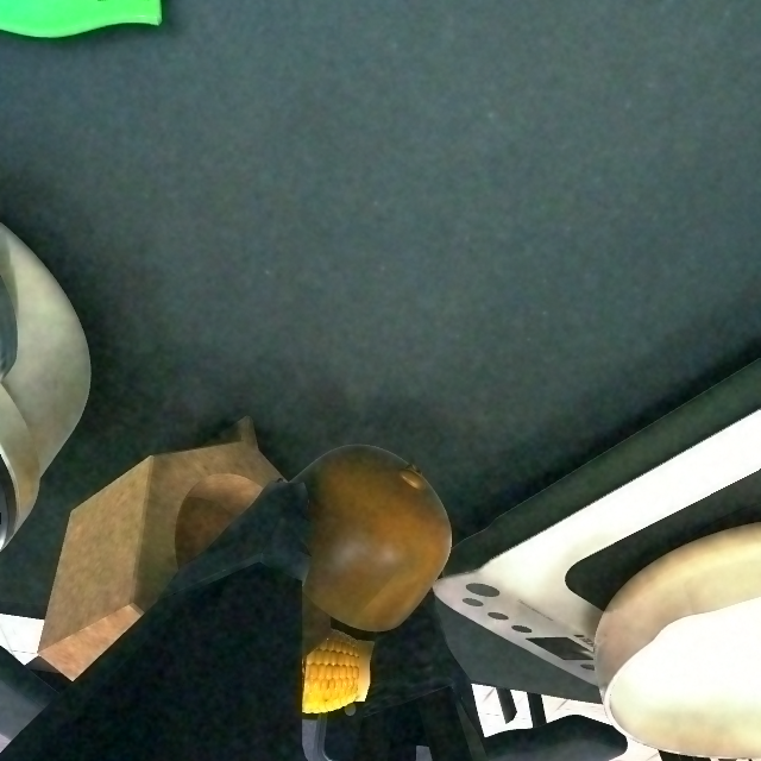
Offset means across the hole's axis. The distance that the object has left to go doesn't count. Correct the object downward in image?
No
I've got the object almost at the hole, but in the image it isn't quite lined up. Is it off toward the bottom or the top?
bottom
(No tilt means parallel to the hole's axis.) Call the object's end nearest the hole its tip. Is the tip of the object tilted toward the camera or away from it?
toward
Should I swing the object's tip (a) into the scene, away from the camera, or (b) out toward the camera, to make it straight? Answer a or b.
a
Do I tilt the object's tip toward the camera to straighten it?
No.
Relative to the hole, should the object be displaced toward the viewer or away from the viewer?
Away from the viewer
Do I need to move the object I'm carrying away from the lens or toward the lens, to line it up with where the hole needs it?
I need to move it away from the lens.
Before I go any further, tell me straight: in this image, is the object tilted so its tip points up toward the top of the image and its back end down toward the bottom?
No
